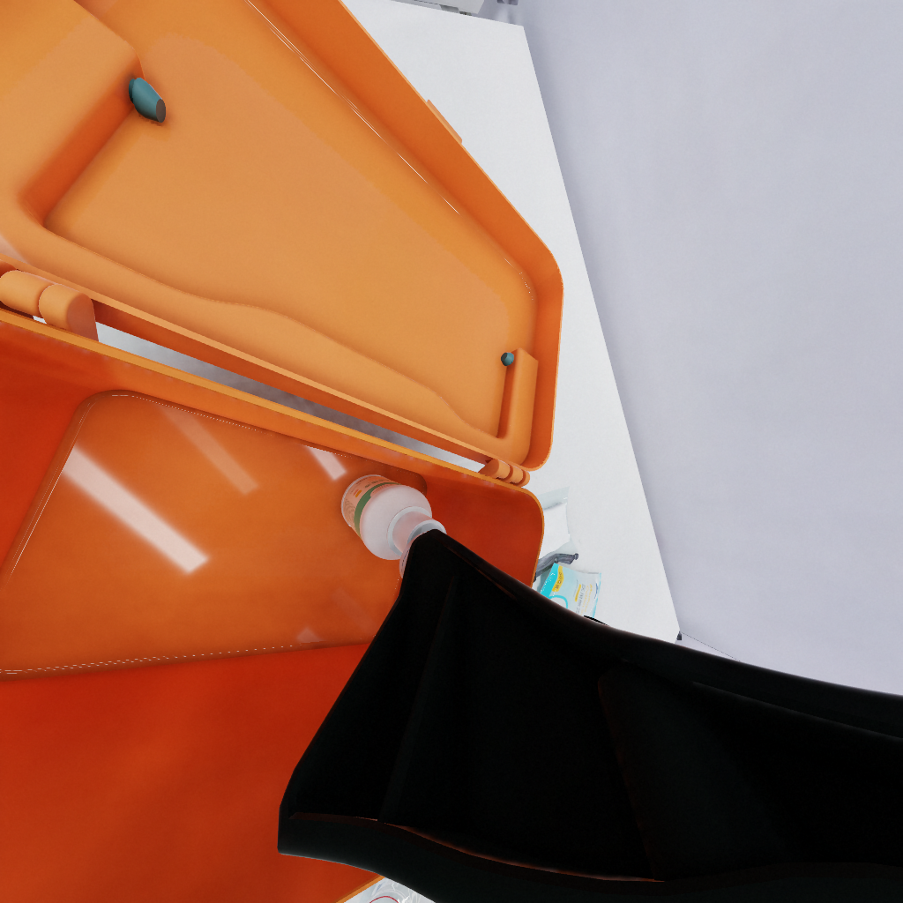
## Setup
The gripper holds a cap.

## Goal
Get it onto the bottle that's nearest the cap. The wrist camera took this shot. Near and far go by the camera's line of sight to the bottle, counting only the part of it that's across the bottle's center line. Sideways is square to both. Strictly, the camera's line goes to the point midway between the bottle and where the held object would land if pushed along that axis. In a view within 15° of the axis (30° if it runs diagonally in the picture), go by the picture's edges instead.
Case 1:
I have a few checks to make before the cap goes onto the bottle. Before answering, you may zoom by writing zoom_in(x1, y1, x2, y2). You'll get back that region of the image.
zoom_in(350, 490, 460, 600)
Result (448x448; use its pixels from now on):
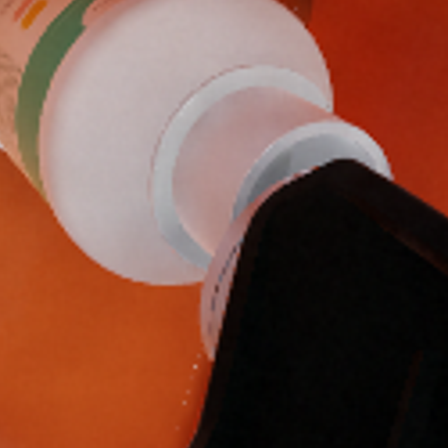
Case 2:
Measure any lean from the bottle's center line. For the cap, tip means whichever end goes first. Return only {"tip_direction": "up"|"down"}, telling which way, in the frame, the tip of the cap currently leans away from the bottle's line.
{"tip_direction": "up"}
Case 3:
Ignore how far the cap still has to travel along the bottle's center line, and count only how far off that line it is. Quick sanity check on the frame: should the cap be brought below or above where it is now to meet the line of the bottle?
Above
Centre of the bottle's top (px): [315, 214]
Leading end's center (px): [313, 281]
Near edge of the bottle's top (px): [252, 165]
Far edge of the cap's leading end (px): [386, 335]
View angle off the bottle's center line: 36°
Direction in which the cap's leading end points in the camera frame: [-0.51, -0.12, 0.85]
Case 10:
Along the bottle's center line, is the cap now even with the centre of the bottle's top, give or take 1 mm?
No
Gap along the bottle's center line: 5 mm
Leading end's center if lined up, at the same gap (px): [337, 230]
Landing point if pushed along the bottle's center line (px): [292, 264]
